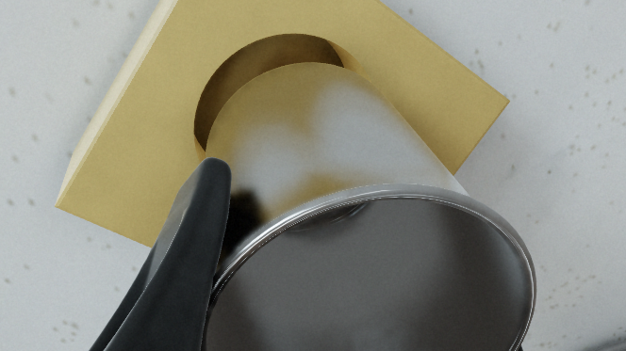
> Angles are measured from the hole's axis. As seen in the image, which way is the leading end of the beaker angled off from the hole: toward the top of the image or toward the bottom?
top

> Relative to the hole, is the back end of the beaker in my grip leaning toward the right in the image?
No

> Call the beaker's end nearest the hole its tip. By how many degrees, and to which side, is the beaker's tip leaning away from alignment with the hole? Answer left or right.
4.7 degrees, right

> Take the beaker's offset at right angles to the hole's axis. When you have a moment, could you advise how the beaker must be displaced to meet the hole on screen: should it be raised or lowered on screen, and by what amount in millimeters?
Raised, 3.8 mm

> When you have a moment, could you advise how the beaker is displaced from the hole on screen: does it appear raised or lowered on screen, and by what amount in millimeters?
Lowered, 3.8 mm

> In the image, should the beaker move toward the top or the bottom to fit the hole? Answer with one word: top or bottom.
top

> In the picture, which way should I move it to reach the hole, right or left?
left
